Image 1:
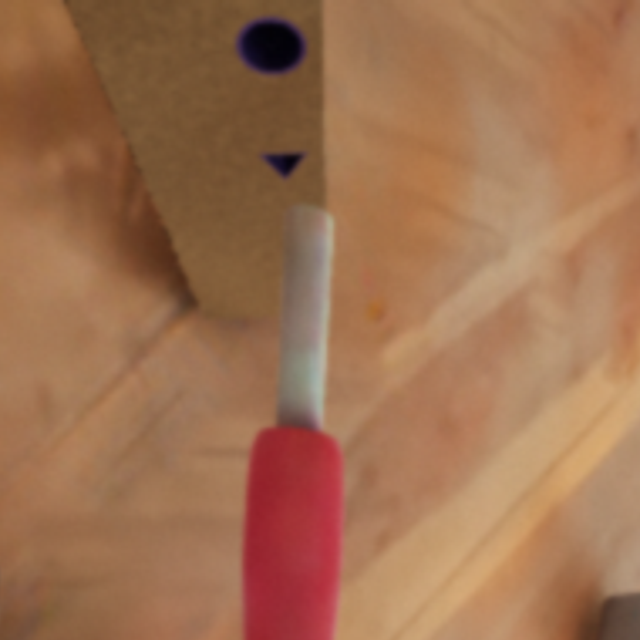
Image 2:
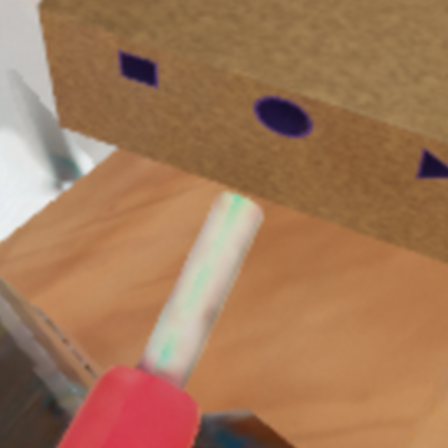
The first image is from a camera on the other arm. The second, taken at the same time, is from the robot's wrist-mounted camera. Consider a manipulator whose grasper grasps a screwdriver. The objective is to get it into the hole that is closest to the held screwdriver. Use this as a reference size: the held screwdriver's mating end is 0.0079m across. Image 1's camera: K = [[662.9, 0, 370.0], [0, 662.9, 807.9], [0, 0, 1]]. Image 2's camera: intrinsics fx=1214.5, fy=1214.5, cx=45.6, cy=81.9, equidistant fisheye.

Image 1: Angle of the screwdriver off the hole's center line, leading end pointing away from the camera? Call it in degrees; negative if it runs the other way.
1
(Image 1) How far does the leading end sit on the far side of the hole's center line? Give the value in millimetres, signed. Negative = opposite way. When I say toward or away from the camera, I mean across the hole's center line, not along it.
0.8
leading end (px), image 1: (308, 218)
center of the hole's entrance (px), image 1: (271, 47)
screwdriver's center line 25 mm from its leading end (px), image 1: (300, 397)
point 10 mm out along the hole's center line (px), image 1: (278, 132)
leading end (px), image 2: (240, 205)
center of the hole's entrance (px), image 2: (283, 117)
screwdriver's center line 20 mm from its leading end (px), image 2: (186, 320)
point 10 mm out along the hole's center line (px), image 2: (260, 164)
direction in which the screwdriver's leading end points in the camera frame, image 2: [0.45, -0.80, 0.39]
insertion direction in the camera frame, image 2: [0.46, -0.73, 0.50]
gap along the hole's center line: 20.4 mm
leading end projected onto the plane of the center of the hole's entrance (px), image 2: (288, 105)
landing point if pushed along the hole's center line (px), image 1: (297, 51)
